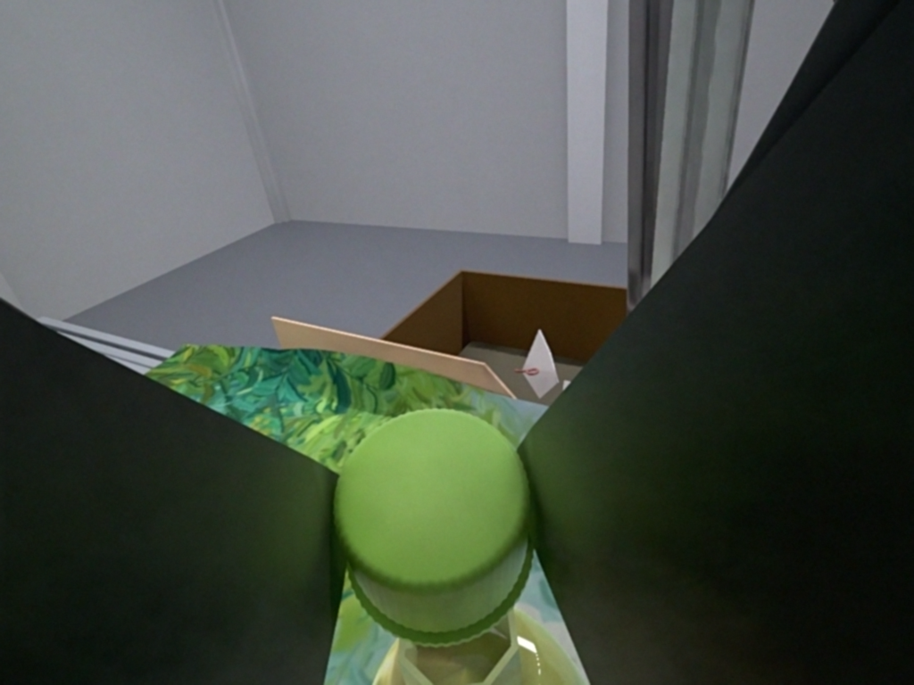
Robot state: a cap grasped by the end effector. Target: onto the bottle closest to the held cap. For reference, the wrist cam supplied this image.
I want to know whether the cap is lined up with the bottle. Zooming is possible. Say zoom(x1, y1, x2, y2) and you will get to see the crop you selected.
zoom(220, 300, 600, 680)
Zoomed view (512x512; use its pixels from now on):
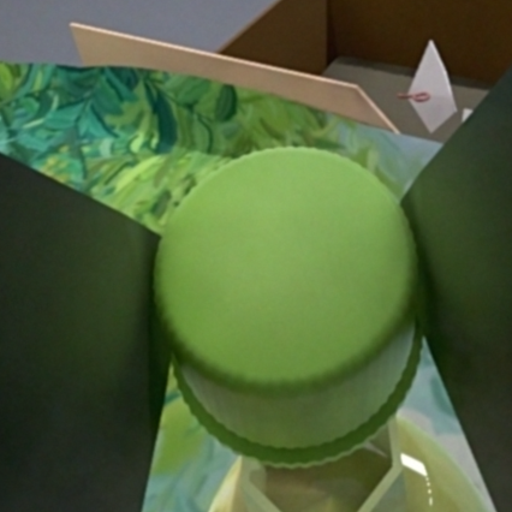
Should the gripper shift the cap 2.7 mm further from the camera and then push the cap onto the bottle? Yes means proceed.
No. Tilt the cap's top 16° further from the camera, pivoting on its lower end. Then make that move, and push it straight on.
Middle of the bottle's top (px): [320, 443]
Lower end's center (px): [297, 325]
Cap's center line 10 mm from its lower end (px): [291, 290]
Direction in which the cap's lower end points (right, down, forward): [0.05, 0.69, 0.72]
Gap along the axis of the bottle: 31.8 mm
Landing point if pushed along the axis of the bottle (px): [324, 460]
